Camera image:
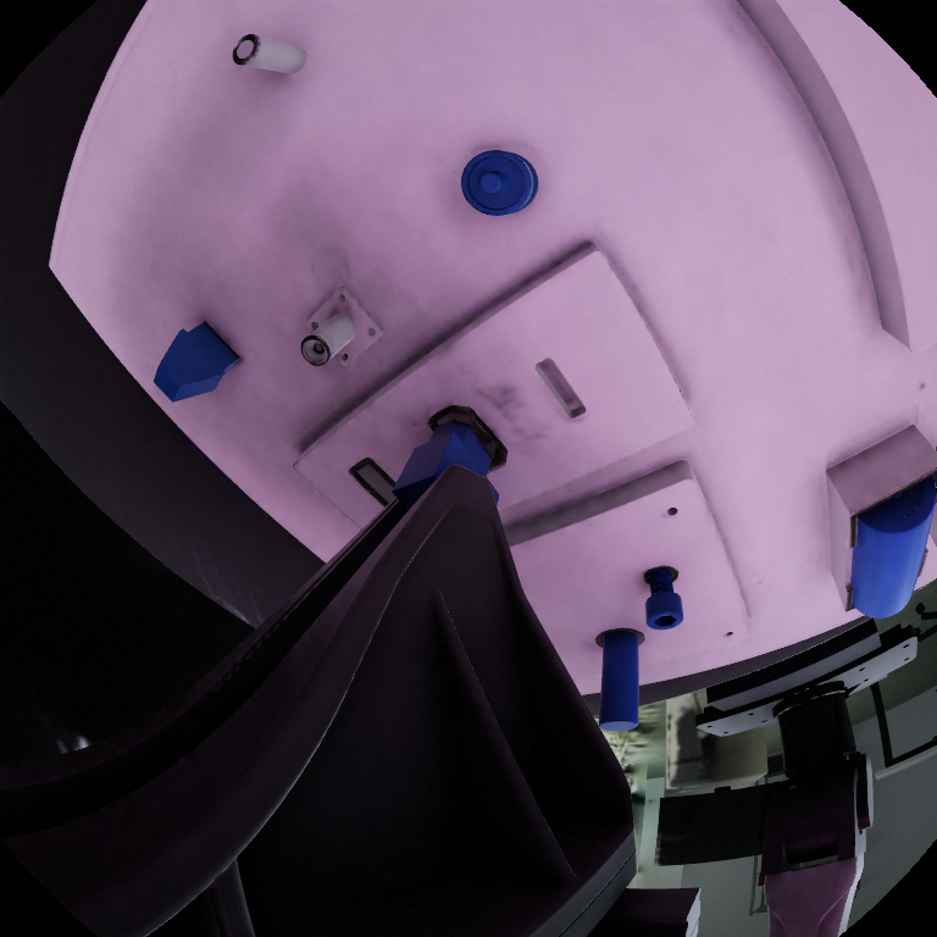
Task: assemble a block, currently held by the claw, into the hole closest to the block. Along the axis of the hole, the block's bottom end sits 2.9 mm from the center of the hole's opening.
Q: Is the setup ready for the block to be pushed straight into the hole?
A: Yes. It's lined up and straight, so guide it straight in.

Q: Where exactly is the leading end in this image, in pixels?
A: (467, 446)

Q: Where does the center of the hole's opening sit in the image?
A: (469, 439)

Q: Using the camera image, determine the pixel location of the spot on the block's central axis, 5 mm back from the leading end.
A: (463, 457)

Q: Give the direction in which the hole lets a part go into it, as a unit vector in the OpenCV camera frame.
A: [0.21, -0.63, 0.75]

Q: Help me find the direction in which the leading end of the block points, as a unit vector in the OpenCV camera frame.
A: [0.22, -0.62, 0.75]

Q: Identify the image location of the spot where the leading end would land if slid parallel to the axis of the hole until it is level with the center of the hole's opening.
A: (469, 440)

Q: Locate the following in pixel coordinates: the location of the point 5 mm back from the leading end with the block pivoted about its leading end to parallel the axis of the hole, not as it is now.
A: (463, 457)
